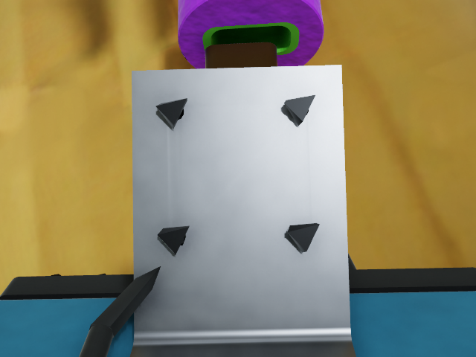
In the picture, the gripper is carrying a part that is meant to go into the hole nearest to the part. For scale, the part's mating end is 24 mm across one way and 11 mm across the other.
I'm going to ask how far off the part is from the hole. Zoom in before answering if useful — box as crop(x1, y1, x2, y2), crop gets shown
crop(150, 0, 310, 160)
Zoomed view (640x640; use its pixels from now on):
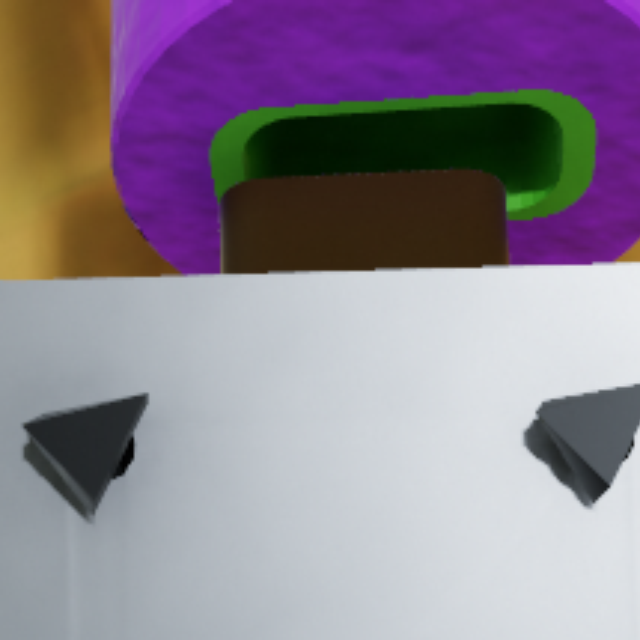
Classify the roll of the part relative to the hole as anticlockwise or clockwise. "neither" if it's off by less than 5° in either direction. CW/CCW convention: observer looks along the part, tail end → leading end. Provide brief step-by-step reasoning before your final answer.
Across its leading end, its midline runs from [221, 214] to [505, 200]
Matched to the hole, that would run from [221, 214] to [505, 200]
So it's rolled about 0°
Answer: neither
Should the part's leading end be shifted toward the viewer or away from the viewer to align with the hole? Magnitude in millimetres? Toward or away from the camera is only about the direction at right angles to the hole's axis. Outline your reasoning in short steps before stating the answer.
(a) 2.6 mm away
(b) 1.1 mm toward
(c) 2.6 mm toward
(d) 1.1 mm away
Leading end at [363, 207], hole at [403, 165]
Gap along the axis ≈ 3.2 mm
Pushed straight in, it lands at [361, 176]
Its miss has a component of 8.6 px away from the viewer
Scale that way ≈ 7.64 px/mm
Offset = 8.6 / 7.64 = 1.1 mm
Answer: b
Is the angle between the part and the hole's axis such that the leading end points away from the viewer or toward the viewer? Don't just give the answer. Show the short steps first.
Leading end at [363, 207]
10 mm back along its center line: [366, 314]
If it were straight, that would be at [368, 305]
The difference has a component of 9.6 px away from the viewer
At about 7.15 px/mm, that's 9.6 / 7.15 = 1.3 mm
Its tail end leans asin(1.3 / 10) = 7° that way, so its leading end points toward the viewer
Answer: Toward
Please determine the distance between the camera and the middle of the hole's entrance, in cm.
19.3 cm
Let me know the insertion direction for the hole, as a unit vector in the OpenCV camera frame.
[-0.04, -0.90, 0.43]
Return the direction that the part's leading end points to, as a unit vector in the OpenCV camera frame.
[-0.02, -0.95, 0.30]
